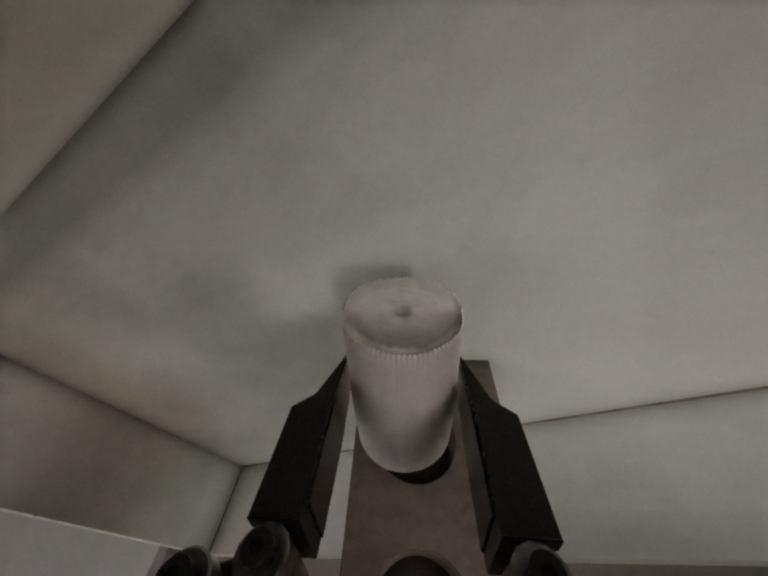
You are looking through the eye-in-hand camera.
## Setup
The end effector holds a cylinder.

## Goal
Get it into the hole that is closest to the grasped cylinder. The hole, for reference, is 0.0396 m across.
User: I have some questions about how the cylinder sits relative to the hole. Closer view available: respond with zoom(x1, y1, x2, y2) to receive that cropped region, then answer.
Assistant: zoom(210, 236, 550, 576)
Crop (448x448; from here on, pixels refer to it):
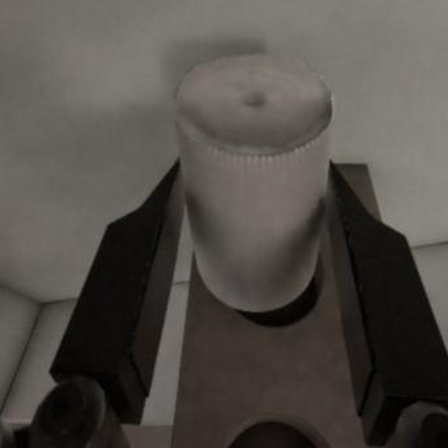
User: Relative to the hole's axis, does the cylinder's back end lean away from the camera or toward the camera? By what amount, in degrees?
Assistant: Away, 6.5°
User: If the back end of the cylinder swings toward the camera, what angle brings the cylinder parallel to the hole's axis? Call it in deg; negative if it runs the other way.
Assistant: 6.5
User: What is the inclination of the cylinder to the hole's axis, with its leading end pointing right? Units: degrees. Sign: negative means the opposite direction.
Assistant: 1.3
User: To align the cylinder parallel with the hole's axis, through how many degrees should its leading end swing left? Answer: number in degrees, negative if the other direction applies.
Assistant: 1.3
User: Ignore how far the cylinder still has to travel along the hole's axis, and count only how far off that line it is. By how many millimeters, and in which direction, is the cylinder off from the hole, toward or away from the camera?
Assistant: 6.0 mm toward the camera
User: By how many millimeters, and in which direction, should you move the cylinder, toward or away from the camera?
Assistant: 6.0 mm away from the camera
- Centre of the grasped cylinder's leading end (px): (255, 249)
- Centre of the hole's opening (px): (270, 265)
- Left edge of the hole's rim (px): (218, 259)
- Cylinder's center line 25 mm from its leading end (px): (254, 200)
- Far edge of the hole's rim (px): (272, 215)
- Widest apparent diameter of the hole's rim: 114 px
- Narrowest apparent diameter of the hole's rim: 103 px
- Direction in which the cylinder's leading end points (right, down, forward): [0.05, 0.82, 0.57]
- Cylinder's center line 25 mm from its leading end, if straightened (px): (255, 209)
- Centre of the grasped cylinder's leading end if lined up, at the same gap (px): (273, 232)
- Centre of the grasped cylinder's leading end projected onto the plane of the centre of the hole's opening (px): (254, 280)
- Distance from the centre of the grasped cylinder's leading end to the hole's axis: 8.2 mm
